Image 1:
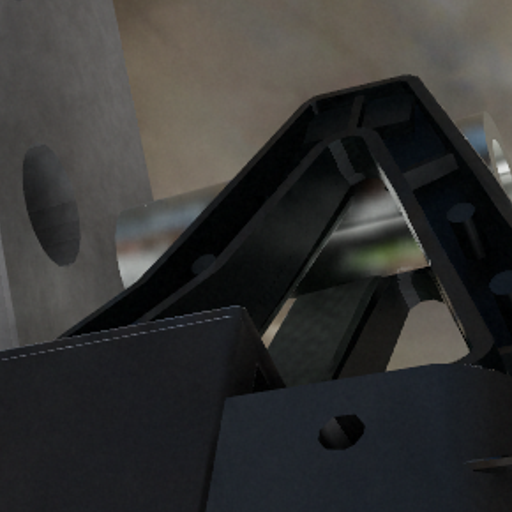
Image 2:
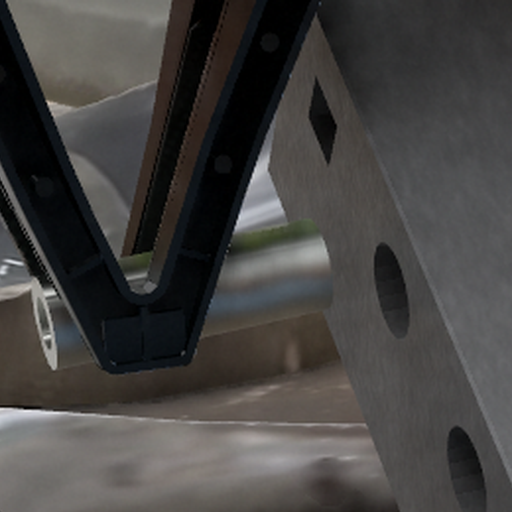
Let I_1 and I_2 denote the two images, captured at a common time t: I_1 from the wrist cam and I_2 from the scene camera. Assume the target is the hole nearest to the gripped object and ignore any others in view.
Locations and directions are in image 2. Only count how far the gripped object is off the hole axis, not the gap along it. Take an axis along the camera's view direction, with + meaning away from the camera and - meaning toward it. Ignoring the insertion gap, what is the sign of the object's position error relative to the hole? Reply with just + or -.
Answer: +
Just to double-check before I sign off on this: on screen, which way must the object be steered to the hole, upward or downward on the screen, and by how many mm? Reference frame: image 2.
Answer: Downward, 6.2 mm
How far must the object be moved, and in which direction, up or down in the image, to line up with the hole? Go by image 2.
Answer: 6.2 mm down
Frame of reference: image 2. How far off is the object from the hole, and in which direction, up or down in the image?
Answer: 6.2 mm up
